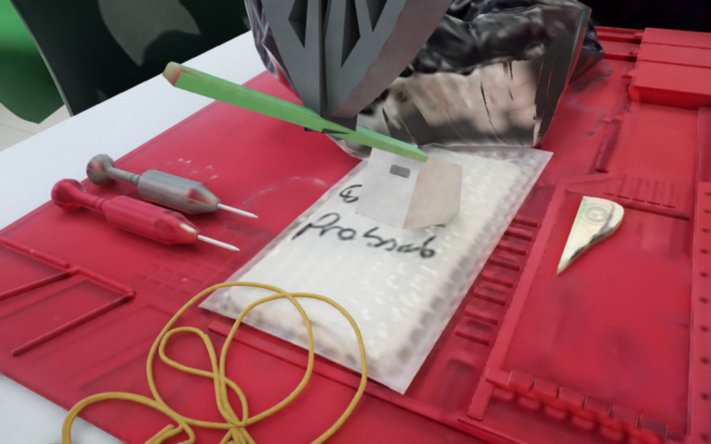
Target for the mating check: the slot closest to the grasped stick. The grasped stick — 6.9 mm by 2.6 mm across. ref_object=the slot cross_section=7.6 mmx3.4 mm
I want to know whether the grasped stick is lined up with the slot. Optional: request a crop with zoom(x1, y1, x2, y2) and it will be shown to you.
zoom(370, 100, 470, 200)
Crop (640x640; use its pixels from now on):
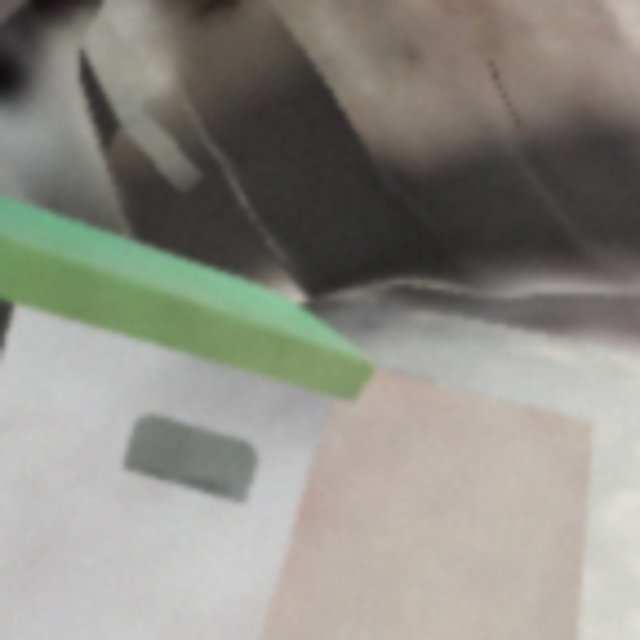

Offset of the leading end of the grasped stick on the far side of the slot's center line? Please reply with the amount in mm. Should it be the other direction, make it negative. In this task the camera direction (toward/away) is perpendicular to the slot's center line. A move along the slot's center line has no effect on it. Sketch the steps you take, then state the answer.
Leading end at (324, 350), slot at (191, 457)
Gap along the axis ≈ 1.1 mm
Pushed straight in, it lands at (330, 351)
Its miss has a component of 114.0 px toward the camera
Scale that way ≈ 17.15 px/mm
Offset = 114.0 / 17.15 = 6.6 mm
Final answer: -6.6

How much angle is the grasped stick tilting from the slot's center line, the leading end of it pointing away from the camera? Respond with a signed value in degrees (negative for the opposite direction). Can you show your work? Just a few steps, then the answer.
If it were straight, the grasped stick would be seen about 18° from end-on
It's seen about 17° from end-on
Its back end leans 18 - 17 = 1° toward the camera, so its leading end points away from the camera
Final answer: +1

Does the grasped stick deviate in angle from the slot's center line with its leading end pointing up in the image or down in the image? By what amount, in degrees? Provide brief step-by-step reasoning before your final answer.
Leading end at (324, 350)
30 mm back along its center line: (143, 291)
If it were straight, that would be at (133, 300)
The difference has a component of 10.1 px up in the image
At about 21.62 px/mm, that's 10.1 / 21.62 = 0.5 mm
Its back end leans asin(0.5 / 30) = 1° that way, so its leading end points down in the image
Final answer: Down, 1°

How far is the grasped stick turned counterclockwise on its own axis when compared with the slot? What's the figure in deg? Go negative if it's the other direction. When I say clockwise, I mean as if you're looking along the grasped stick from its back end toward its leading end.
-21

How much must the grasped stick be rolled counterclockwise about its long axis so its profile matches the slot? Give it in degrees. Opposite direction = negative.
+21
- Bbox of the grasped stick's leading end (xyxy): [270, 308, 376, 398]
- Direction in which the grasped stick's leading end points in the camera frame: [0.39, -0.02, 0.92]
